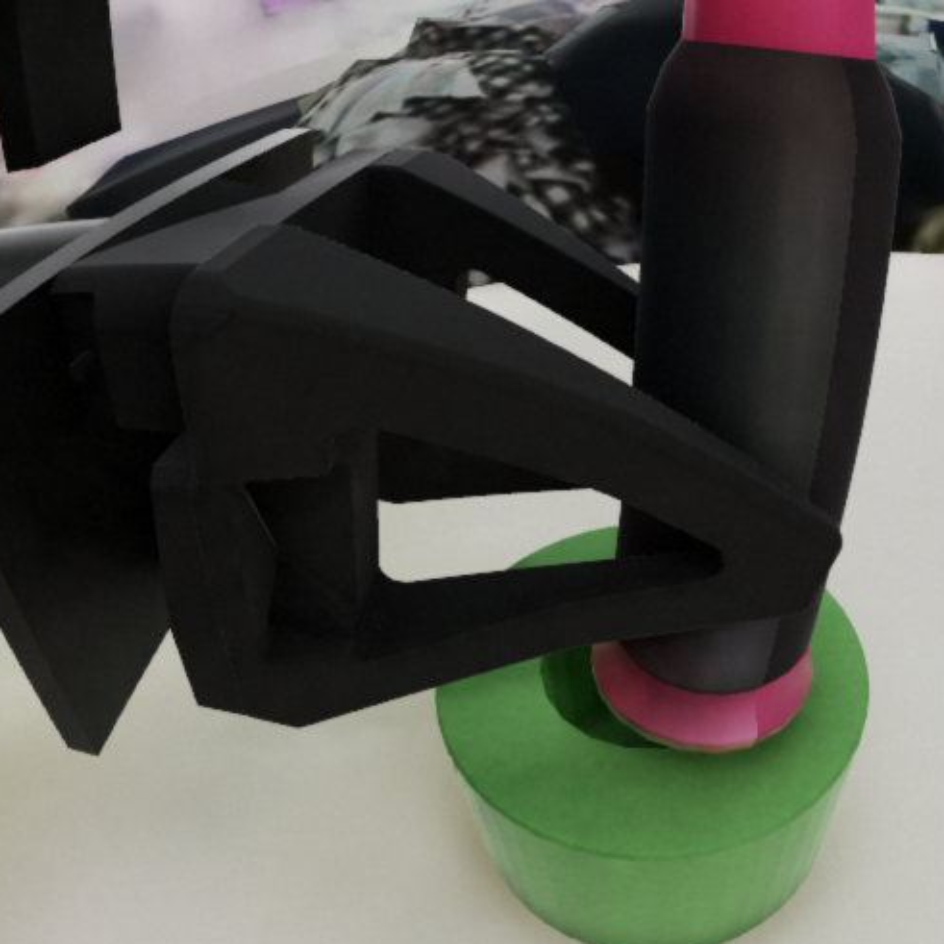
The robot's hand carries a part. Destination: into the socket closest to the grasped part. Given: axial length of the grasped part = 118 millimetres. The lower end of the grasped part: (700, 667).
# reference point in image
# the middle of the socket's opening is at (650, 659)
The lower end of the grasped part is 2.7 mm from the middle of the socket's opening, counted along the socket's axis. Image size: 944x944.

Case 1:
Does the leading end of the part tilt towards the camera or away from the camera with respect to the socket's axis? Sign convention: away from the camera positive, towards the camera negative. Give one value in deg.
-1
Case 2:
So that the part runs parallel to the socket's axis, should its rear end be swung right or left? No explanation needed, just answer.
Left
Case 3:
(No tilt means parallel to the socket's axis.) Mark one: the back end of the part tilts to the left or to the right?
right
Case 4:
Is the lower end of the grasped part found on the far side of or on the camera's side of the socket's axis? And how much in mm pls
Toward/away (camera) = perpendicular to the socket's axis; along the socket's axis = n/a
4 mm to the camera's side
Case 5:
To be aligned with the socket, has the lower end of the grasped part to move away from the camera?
Yes
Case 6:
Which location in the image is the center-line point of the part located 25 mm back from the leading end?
(716, 563)
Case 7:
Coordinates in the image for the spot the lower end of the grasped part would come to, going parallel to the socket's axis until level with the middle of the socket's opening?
(700, 676)
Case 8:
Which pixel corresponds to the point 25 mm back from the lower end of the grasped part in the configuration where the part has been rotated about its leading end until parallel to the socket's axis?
(703, 565)
